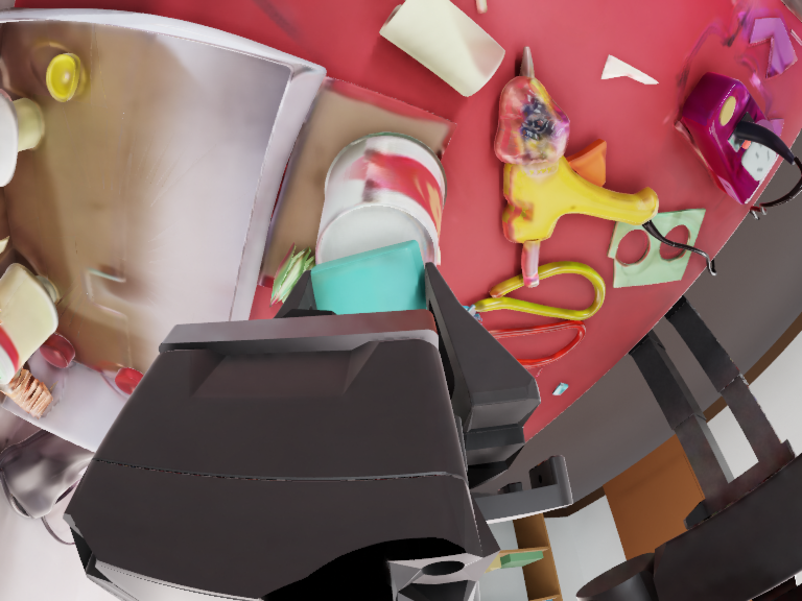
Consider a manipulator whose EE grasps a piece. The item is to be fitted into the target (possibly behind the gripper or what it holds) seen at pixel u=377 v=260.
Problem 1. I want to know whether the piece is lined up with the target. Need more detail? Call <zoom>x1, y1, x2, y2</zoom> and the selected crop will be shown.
<zoom>260, 120, 510, 370</zoom>
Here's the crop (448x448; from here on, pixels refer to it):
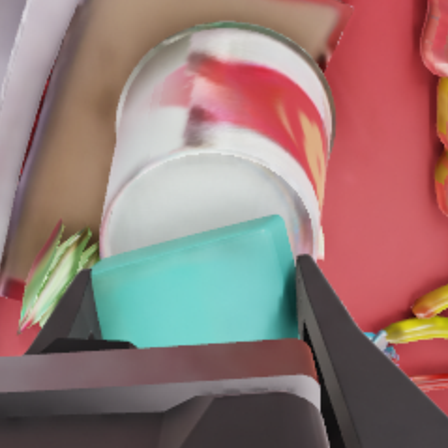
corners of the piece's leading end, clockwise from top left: [92, 259], [282, 210], [316, 349], [146, 388]
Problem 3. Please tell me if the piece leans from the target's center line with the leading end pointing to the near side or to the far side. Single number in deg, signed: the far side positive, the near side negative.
7
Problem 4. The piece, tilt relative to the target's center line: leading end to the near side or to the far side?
far side
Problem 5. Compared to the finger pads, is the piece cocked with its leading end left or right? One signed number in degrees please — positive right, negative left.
0
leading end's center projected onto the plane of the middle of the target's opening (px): [208, 299]
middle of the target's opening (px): [210, 251]
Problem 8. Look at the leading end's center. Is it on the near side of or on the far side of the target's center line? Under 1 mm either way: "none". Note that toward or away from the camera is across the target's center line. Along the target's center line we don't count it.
far side
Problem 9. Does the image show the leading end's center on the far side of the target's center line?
yes
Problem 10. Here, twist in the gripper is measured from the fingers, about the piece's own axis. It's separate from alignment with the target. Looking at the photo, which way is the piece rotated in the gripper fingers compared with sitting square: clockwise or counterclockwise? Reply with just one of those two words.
counterclockwise
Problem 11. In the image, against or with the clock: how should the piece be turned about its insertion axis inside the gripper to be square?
with the clock
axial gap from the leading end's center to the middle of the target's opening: 2.8 mm
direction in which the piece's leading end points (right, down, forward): [-0.05, -0.53, 0.85]
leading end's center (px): [208, 306]
